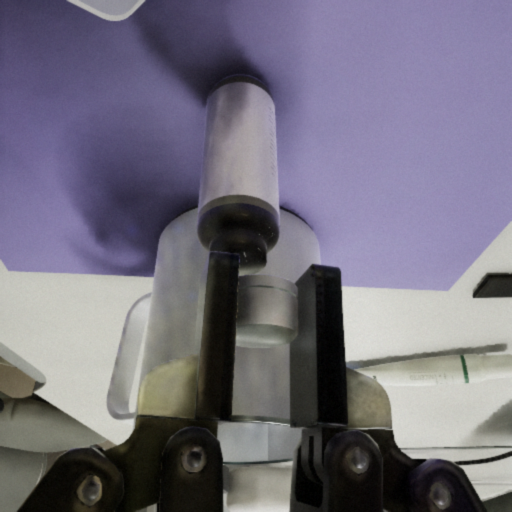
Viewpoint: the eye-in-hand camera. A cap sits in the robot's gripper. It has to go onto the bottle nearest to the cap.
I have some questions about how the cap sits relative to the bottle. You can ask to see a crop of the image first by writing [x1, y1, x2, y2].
[190, 210, 350, 370]
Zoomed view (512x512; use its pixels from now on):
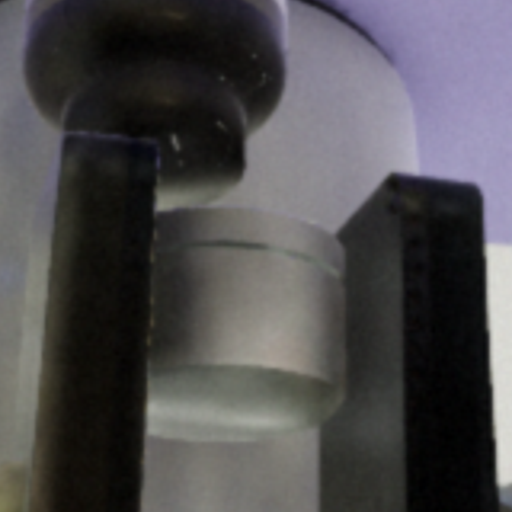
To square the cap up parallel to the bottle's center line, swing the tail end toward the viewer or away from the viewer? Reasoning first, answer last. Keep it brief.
If it were straight, the cap would be seen about 61° from end-on
It's seen about 67° from end-on
Its tail end leans 67 - 61 = 6° away from the viewer, so its leading end points toward the viewer
Answer: toward
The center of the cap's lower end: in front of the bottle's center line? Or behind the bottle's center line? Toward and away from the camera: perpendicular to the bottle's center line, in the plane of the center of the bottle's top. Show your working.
Leading end at [220, 256], bottle at [152, 166]
Gap along the axis ≈ 7.1 mm
Pushed straight on, it lands at [219, 186]
Its miss has a component of 20.1 px away from the viewer
Scale that way ≈ 6.13 px/mm
Offset = 20.1 / 6.13 = 3.3 mm
Answer: behind
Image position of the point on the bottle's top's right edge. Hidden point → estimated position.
[246, 166]
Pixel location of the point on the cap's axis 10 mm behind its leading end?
[219, 367]
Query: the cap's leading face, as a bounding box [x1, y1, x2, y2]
[94, 203, 345, 302]
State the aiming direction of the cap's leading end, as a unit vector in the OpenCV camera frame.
[0.01, -0.89, 0.46]
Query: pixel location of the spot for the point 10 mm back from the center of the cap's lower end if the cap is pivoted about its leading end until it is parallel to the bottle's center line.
[220, 362]
